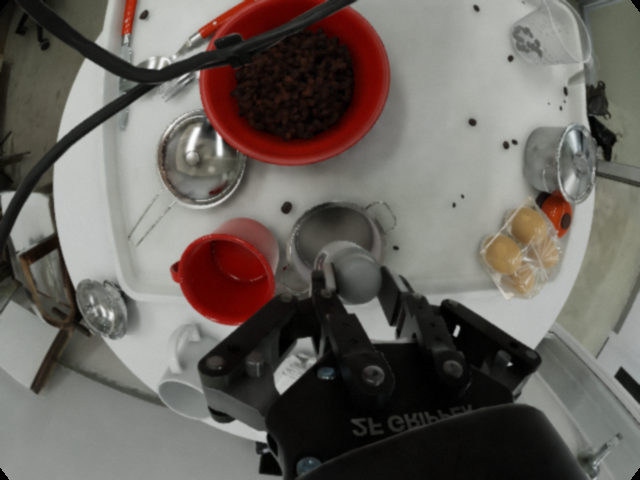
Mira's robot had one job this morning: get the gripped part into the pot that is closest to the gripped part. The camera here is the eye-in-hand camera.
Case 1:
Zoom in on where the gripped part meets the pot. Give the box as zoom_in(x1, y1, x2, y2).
zoom_in(200, 140, 440, 380)
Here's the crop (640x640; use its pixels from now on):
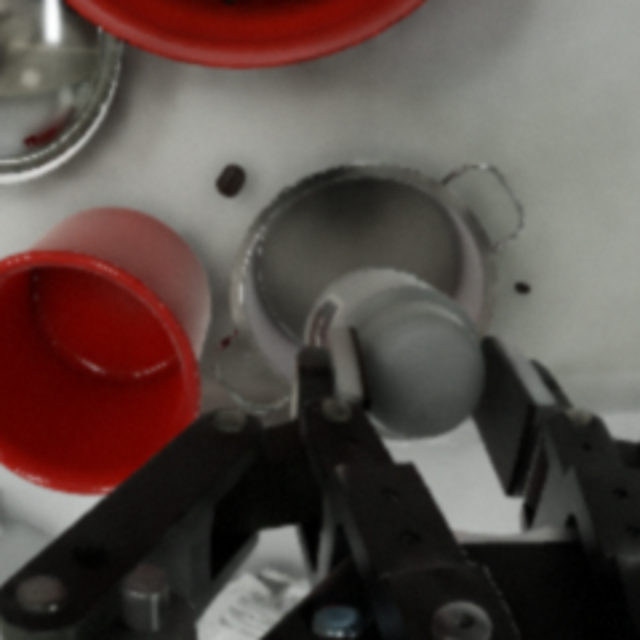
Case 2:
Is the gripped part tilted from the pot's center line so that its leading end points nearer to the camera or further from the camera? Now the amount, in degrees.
17 deg further
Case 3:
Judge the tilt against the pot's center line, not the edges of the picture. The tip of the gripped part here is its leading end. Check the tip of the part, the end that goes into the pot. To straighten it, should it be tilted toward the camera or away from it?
Toward the camera
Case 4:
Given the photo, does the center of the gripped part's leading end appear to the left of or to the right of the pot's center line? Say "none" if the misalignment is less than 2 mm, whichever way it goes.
none
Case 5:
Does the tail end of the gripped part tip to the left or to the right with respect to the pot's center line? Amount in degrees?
7 deg right
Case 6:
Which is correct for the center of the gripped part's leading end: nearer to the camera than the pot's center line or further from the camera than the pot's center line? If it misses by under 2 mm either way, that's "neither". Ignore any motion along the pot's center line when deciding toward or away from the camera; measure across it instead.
neither
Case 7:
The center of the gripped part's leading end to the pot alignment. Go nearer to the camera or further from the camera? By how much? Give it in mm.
0.1 mm further
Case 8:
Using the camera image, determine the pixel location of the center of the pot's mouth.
(365, 297)
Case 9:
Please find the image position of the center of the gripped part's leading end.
(378, 341)
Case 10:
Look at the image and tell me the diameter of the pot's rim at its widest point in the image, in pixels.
247
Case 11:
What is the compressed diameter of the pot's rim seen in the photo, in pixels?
228
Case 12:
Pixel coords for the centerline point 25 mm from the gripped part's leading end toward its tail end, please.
(392, 352)
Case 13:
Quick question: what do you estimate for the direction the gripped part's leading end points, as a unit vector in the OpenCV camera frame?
[-0.07, -0.02, 1.00]
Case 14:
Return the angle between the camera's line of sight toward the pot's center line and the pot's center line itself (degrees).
22
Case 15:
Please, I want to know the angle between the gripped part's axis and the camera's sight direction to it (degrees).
11
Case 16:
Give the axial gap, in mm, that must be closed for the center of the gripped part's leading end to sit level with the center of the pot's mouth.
Hard to tell at this size: probably 27 to 54 mm. A closer look would help.
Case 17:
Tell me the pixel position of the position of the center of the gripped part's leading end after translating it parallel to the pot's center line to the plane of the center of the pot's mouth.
(366, 296)
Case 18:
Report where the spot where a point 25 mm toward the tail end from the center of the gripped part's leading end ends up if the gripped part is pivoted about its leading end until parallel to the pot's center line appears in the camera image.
(388, 378)
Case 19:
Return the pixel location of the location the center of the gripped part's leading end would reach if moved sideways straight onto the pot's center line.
(377, 342)
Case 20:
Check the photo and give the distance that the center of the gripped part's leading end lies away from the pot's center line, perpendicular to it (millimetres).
0.5
